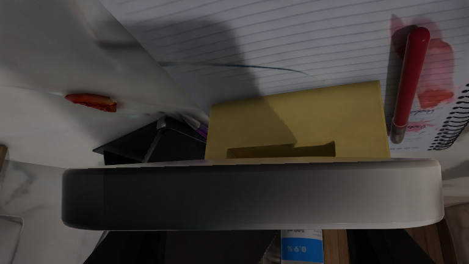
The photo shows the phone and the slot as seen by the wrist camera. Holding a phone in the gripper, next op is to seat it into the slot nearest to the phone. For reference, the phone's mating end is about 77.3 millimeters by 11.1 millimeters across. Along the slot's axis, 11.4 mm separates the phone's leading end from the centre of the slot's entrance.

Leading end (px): (255, 166)
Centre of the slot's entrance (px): (277, 152)
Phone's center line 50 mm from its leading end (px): (253, 169)
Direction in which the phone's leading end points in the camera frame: [0.09, 0.08, 0.99]
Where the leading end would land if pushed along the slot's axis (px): (260, 171)
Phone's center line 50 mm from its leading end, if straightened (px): (225, 137)
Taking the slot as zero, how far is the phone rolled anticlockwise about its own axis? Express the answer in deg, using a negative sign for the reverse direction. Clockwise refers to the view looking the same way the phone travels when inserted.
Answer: +1
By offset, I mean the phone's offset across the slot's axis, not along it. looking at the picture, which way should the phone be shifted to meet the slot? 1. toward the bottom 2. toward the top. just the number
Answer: 2
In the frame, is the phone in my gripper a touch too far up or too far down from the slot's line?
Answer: down
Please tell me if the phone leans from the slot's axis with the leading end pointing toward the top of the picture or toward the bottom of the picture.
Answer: Up
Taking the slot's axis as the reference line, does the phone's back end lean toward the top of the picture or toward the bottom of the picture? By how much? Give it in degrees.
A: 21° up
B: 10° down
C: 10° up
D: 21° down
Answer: D
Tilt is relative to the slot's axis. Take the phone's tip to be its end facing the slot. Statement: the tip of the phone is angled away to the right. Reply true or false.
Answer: false
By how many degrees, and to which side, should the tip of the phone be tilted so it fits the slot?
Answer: 15° to the right
